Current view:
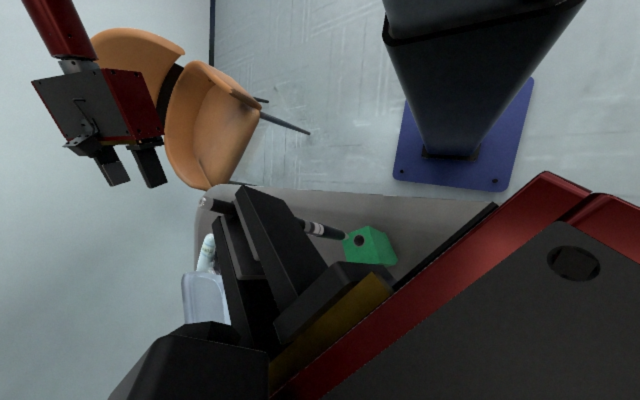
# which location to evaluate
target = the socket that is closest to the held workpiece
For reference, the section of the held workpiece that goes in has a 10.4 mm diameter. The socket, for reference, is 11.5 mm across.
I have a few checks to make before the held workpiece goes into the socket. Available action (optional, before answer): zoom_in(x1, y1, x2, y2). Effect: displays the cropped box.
zoom_in(320, 190, 420, 290)
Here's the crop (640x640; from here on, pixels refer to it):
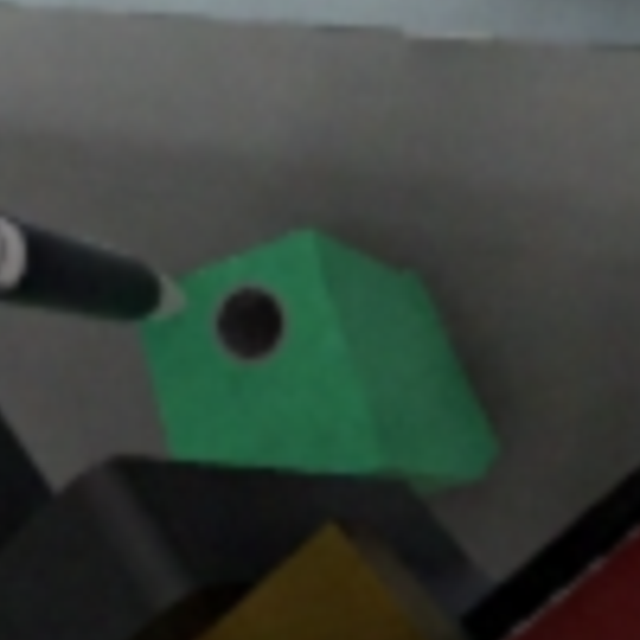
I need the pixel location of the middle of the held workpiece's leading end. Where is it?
[180, 302]
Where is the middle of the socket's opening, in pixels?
[249, 323]
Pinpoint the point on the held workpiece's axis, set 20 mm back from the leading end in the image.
[118, 287]
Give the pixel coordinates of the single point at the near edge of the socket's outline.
[281, 333]
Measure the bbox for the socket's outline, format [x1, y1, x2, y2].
[218, 288, 282, 358]
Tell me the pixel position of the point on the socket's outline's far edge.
[219, 313]
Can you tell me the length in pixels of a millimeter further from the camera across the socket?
5.6
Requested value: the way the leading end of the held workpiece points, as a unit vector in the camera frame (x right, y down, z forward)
[0.56, 0.25, 0.79]
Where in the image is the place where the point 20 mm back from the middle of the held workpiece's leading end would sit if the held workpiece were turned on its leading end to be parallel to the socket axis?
[117, 282]
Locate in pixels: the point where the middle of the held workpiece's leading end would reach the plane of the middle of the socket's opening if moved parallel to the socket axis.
[232, 318]
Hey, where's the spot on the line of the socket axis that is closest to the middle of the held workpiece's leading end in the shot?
[198, 307]
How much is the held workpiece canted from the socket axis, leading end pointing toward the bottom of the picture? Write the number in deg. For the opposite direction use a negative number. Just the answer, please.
-2
